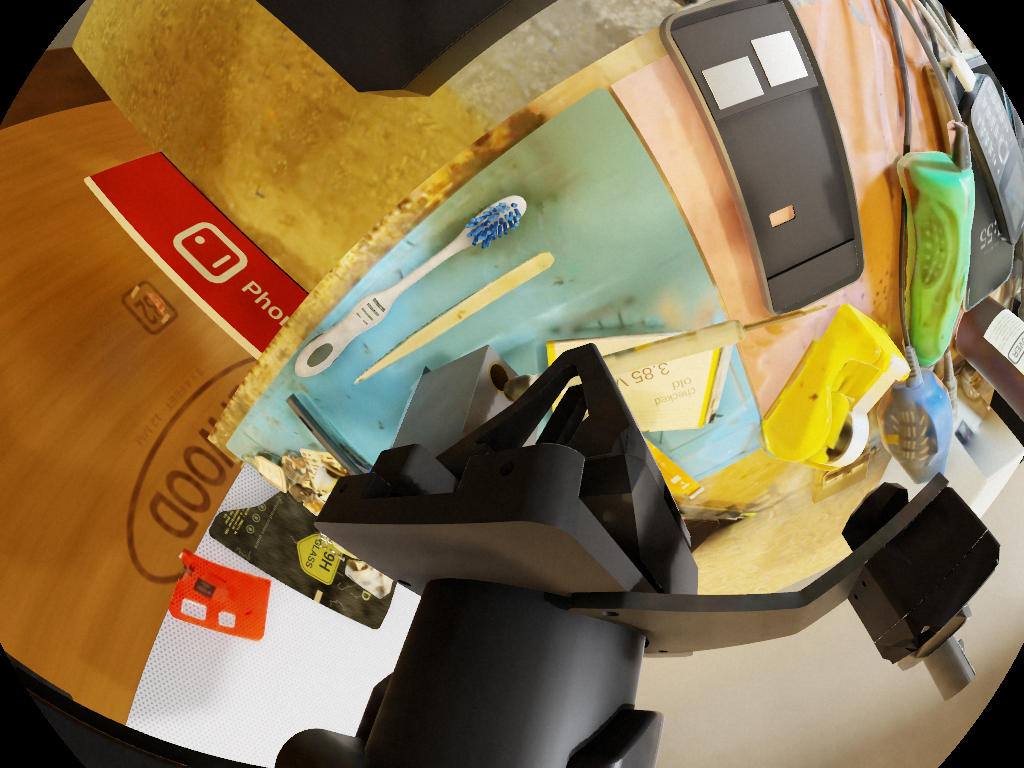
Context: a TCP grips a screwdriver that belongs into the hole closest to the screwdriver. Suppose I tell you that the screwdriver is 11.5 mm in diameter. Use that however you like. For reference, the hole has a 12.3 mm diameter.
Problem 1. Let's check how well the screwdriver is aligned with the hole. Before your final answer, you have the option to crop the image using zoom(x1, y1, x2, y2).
zoom(460, 340, 560, 440)
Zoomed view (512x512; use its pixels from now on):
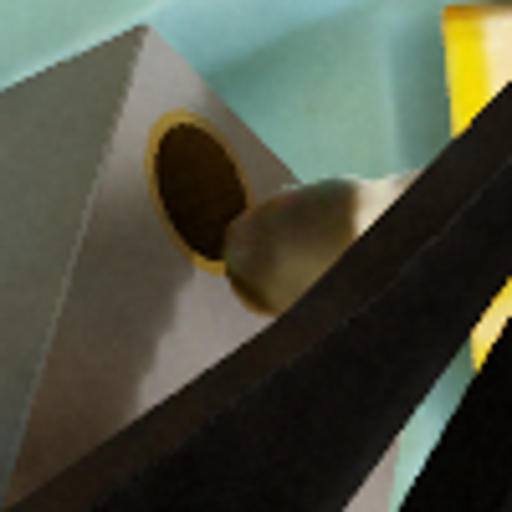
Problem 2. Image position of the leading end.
(254, 266)
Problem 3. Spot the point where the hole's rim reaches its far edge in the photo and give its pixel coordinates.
(240, 178)
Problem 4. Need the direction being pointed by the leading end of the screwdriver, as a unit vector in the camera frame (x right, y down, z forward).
[-0.80, 0.22, 0.56]
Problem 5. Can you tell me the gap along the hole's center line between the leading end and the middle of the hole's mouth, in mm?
1
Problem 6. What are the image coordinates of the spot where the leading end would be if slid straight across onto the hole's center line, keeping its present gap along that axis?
(209, 189)
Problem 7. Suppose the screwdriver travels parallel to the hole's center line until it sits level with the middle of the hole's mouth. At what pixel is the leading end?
(248, 268)
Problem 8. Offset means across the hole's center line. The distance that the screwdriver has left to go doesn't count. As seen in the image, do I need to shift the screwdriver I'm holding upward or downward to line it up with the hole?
upward
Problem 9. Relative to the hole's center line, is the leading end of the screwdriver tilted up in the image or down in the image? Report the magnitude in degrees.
4° up
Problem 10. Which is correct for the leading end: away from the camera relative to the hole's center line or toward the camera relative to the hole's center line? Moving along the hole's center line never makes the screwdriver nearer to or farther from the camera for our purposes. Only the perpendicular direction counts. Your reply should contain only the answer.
Away
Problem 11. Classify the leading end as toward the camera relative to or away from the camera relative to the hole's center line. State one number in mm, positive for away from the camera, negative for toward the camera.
2
